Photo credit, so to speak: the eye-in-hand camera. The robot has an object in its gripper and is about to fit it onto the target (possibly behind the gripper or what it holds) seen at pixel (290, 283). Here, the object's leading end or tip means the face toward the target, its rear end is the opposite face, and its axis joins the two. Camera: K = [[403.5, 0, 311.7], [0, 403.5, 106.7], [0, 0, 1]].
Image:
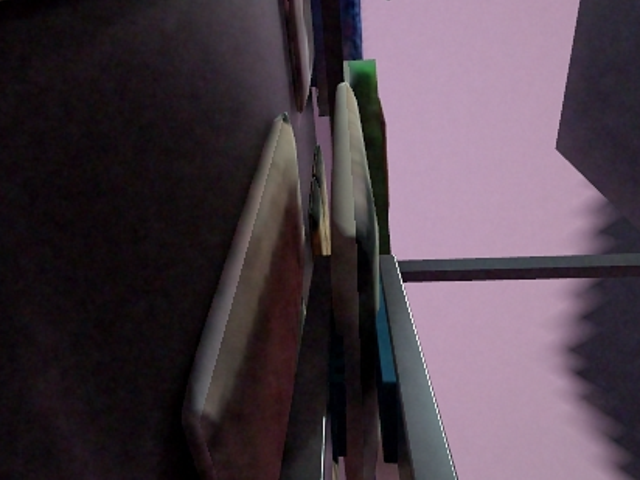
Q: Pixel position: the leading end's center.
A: (336, 214)
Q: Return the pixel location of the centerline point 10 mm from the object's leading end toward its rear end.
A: (358, 214)
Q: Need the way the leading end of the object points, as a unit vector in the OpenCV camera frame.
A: [-1.00, 0.04, 0.08]
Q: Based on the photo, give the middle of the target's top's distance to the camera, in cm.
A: 20.4 cm
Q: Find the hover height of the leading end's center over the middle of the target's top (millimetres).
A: 22.8 mm
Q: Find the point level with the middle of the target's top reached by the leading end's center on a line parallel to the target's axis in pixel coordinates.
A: (287, 216)
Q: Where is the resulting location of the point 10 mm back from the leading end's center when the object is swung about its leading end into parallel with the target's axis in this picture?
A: (358, 213)
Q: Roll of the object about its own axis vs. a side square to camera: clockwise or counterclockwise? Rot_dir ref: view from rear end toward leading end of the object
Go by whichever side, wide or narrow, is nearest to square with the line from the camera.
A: Counterclockwise
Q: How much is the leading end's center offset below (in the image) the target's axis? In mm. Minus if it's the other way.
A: -29.2
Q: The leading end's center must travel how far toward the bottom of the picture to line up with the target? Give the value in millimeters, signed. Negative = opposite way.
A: 29.2
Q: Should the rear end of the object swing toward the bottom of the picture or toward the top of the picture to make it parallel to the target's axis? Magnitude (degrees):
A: Up, 1 degree
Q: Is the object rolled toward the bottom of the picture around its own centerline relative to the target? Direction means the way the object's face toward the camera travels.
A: No
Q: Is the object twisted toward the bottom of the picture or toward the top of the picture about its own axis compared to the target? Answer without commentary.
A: Up
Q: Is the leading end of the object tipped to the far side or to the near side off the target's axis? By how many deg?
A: Near side, 1 degree
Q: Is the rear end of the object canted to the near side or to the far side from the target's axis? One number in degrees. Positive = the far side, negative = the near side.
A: 1
